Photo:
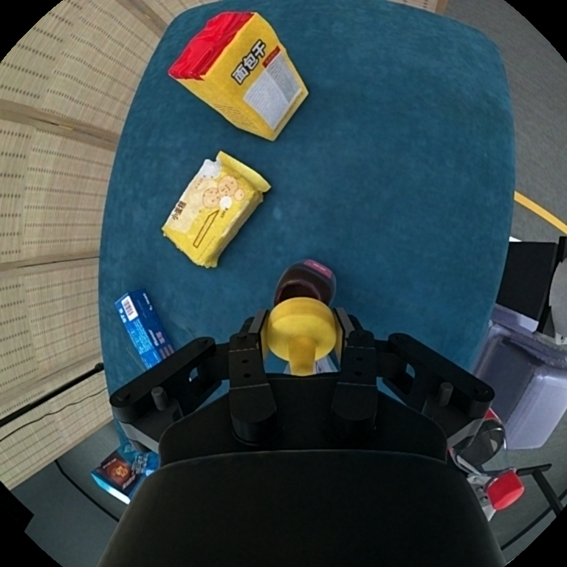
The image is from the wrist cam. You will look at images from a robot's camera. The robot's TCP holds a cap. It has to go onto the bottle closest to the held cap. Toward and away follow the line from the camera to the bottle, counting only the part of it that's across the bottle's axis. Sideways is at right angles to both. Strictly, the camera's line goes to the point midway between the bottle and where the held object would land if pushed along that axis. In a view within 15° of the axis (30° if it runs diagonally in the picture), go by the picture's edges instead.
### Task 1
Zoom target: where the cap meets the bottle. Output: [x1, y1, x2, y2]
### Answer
[210, 260, 360, 410]
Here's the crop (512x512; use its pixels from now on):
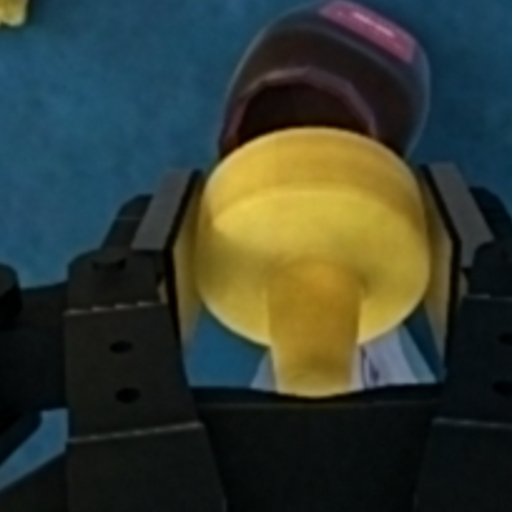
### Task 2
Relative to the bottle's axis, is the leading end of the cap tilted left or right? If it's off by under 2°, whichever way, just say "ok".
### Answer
left
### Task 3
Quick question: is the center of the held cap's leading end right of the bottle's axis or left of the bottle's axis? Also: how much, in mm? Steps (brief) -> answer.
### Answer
Leading end at [311, 216], bottle at [294, 154]
Gap along the axis ≈ 31.4 mm
Pushed straight on, it lands at [331, 172]
Its miss has a component of 40.4 px right
Scale that way ≈ 4.54 px/mm
Offset = 40.4 / 4.54 = 8.9 mm
Final answer: 8.9 mm right
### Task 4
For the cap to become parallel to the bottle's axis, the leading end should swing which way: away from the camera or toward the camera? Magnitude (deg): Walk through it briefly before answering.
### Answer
Leading end at [311, 216]
30 mm back along its center line: [314, 343]
If it were straight, that would be at [283, 276]
The difference has a component of 52.5 px away from the camera
At about 5.84 px/mm, that's 52.5 / 5.84 = 9.0 mm
Its rear end leans asin(9.0 / 30) = 17° that way, so its leading end points toward the camera
Final answer: 17° away
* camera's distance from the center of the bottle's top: 18.6 cm
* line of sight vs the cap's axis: 42°
